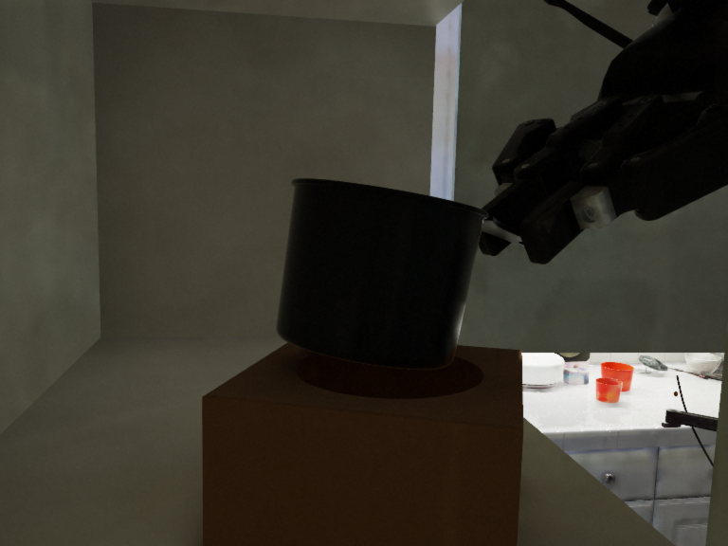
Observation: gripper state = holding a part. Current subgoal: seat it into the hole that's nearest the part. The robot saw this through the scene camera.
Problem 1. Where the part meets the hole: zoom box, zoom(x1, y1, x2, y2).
zoom(180, 130, 550, 500)
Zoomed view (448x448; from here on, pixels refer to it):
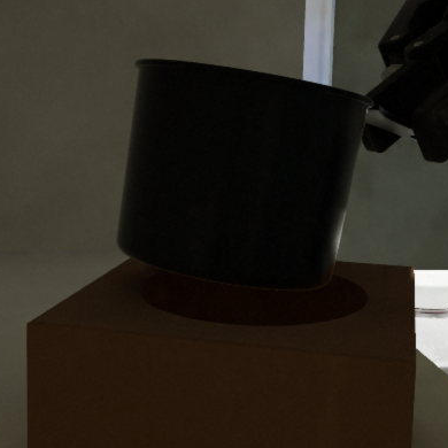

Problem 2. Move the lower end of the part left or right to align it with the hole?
Right

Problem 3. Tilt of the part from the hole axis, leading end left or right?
Left

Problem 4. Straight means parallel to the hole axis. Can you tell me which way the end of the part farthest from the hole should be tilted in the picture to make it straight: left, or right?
Left

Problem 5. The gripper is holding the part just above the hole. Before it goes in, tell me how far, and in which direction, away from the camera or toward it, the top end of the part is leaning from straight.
5.1 degrees, away from the camera

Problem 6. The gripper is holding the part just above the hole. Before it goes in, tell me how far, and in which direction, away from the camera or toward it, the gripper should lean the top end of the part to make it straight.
5.1 degrees, toward the camera

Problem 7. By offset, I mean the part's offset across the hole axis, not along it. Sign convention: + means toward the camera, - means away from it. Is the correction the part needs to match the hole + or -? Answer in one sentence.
The correction is +.

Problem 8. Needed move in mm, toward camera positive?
2 mm
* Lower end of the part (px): [222, 266]
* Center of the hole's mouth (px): [252, 289]
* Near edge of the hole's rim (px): [254, 325]
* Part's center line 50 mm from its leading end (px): [248, 114]
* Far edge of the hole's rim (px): [251, 263]
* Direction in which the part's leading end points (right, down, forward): [-0.17, 0.98, 0.04]
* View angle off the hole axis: 74.5 degrees
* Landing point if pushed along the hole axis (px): [221, 287]
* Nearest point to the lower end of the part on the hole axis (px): [253, 268]
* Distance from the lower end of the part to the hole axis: 10 mm
